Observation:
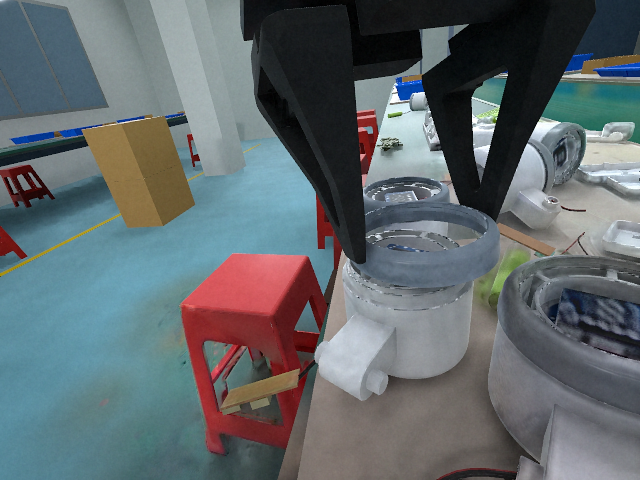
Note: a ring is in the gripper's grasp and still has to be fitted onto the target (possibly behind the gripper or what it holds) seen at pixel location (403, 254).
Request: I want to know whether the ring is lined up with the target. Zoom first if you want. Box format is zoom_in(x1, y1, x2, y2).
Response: zoom_in(240, 70, 550, 380)
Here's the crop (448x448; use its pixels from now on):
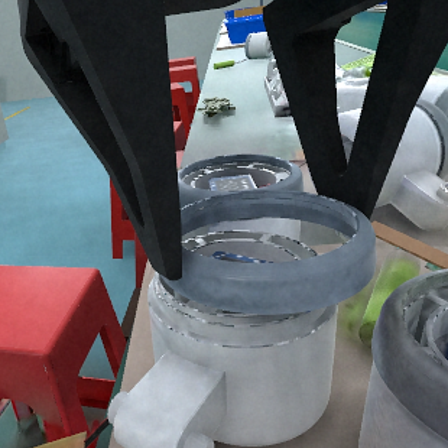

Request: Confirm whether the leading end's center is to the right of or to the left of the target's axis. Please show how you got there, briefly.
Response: Leading end at (258, 256), target at (236, 266)
Gap along the axis ≈ 5.3 mm
Pushed straight on, it lands at (258, 271)
Its miss has a component of 21.8 px to the right
Scale that way ≈ 3.4 px/mm
Offset = 21.8 / 3.4 = 6.4 mm
Answer: Right

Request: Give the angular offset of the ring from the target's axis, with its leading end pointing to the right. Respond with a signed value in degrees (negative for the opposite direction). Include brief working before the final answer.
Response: Leading end at (258, 256)
10 mm back along its center line: (258, 225)
If it were straight, that would be at (259, 225)
The difference has a component of 0.6 px to the left
At about 3.67 px/mm, that's 0.6 / 3.67 = 0.2 mm
Its rear end leans asin(0.2 / 10) = 1° that way, so its leading end points to the right
Answer: +1

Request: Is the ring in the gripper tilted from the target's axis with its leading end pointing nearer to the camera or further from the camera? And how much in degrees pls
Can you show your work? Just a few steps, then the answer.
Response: If it were straight, the ring would be seen about 61° from end-on
It's seen about 62° from end-on
Its rear end leans 62 - 61 = 1° further from the camera, so its leading end points nearer to the camera
Answer: 1° nearer

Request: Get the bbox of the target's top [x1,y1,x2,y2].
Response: [155, 229, 329, 316]

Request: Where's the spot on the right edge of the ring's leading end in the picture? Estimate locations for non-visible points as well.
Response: (372, 255)

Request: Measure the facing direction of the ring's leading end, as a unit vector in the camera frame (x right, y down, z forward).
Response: [0.15, 0.89, 0.43]

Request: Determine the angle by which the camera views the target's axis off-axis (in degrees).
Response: 59

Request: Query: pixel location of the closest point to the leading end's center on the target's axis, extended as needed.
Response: (236, 251)
